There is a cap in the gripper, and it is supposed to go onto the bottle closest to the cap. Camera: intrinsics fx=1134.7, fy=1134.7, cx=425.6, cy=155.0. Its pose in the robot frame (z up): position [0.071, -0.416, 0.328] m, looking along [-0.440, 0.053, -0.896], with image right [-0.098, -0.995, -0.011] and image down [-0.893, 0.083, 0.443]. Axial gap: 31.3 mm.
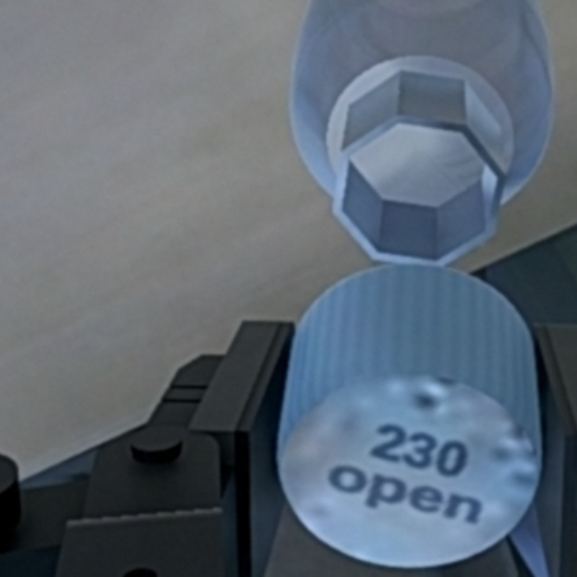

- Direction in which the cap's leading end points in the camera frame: [0.01, -0.46, 0.89]
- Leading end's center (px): (413, 361)
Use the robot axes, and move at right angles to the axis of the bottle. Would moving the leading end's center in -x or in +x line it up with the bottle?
+x
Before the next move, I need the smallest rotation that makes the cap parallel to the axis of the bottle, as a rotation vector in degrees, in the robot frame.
[0, 1, 0]
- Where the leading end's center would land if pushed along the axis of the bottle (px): (417, 246)
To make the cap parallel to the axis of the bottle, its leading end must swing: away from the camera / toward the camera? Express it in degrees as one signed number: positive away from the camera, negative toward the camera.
+1
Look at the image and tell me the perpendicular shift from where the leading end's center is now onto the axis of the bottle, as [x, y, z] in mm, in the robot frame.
[9.5, -1.2, 0.0]
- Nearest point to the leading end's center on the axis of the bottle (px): (414, 303)
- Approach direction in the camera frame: [0.01, -0.44, 0.90]
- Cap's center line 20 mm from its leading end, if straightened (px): (409, 459)
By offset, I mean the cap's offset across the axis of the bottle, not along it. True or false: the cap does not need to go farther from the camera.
True
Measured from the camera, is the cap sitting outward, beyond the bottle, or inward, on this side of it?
Outward
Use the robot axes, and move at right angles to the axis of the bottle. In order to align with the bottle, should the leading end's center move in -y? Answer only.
Yes
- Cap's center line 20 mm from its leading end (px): (409, 462)
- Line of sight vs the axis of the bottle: 28°
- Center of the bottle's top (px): (418, 194)
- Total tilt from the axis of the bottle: 1°
